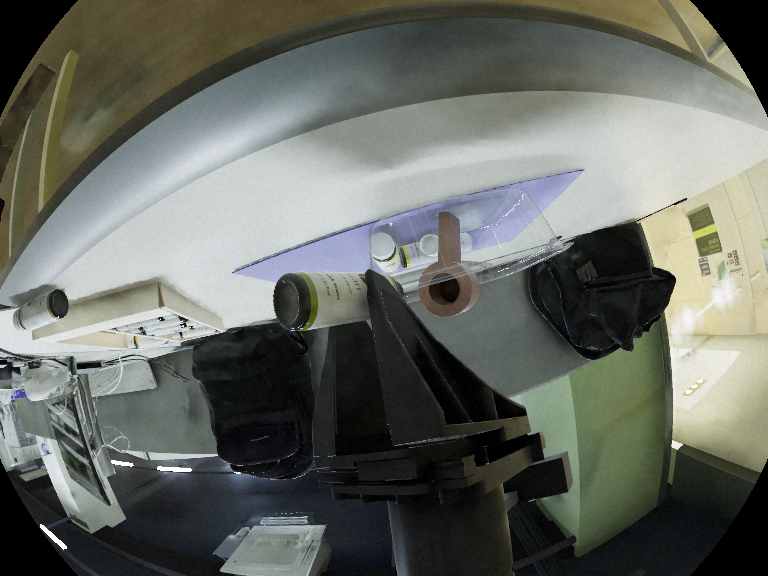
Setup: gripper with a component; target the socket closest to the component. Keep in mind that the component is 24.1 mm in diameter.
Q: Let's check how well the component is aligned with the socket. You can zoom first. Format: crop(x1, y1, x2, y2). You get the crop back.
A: crop(220, 180, 520, 480)
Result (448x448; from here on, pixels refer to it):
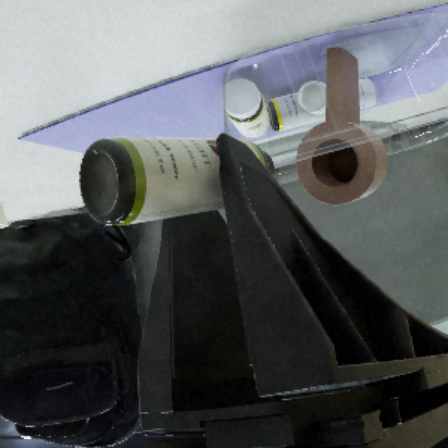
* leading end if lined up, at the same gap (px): (267, 168)
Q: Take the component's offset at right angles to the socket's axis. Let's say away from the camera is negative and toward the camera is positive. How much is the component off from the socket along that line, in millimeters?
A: -5 mm
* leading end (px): (256, 170)
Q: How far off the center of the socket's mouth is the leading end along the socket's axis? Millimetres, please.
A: Can't tell exactly at this size: about 76 to 100 mm. A closer look would help.
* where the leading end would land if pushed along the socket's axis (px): (326, 164)
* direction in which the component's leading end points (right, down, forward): [0.61, -0.03, 0.79]
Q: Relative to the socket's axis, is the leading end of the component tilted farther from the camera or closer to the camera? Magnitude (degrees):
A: 7° closer
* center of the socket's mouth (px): (334, 162)
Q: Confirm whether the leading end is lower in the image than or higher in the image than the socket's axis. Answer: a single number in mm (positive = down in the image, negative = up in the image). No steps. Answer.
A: 0
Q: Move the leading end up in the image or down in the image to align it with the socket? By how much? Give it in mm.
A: 0 mm
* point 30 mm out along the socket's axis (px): (314, 164)
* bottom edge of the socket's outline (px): (336, 187)
